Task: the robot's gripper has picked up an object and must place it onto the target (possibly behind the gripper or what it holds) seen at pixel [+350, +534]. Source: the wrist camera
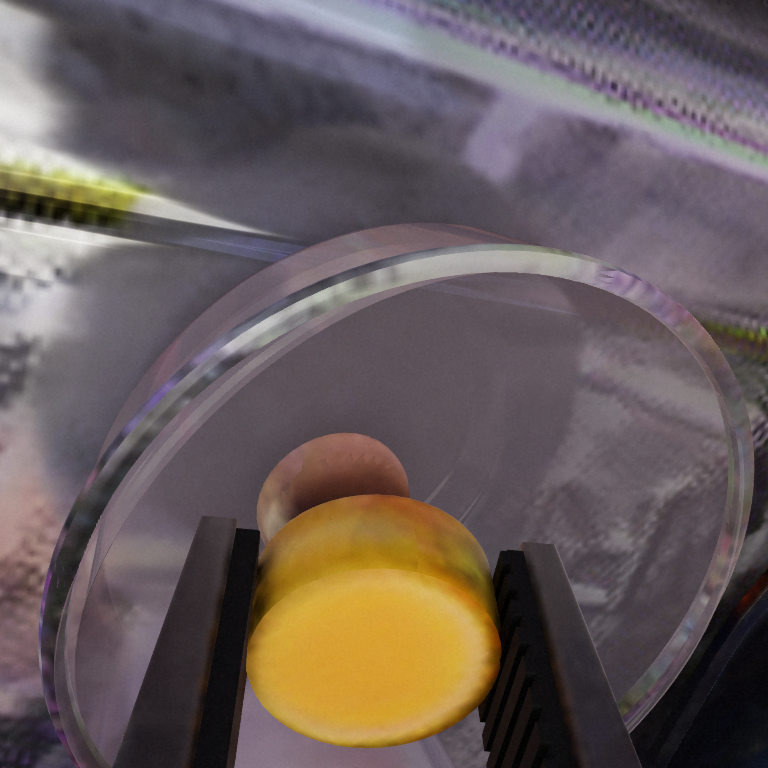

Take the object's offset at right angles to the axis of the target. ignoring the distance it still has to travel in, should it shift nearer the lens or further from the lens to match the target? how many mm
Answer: further from the lens, 1 mm

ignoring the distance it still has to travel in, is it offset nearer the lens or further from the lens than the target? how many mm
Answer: nearer the lens, 1 mm

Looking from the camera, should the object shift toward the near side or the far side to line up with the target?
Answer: Far side

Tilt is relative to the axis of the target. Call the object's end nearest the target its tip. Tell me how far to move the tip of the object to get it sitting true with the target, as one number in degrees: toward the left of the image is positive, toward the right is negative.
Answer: 17°

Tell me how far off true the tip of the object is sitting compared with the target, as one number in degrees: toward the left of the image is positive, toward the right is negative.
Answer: -17°
